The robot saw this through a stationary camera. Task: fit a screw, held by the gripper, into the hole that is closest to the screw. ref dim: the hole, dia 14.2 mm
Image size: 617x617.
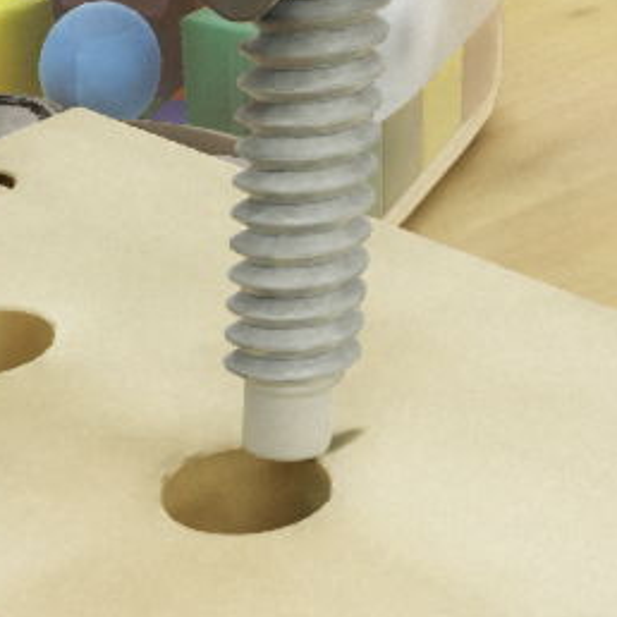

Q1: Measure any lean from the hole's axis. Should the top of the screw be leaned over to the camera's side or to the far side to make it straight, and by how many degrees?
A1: To the camera's side, 7.6 degrees.

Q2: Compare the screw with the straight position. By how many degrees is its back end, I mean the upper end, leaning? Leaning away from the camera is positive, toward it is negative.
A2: +7.6°

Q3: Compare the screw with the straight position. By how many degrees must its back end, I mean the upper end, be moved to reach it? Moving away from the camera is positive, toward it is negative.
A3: -7.6°

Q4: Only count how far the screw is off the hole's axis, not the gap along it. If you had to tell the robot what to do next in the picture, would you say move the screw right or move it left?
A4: I'd say move it left.

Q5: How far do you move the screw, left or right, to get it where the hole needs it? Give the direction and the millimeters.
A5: 3.4 mm left

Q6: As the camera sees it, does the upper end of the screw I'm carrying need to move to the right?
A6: No
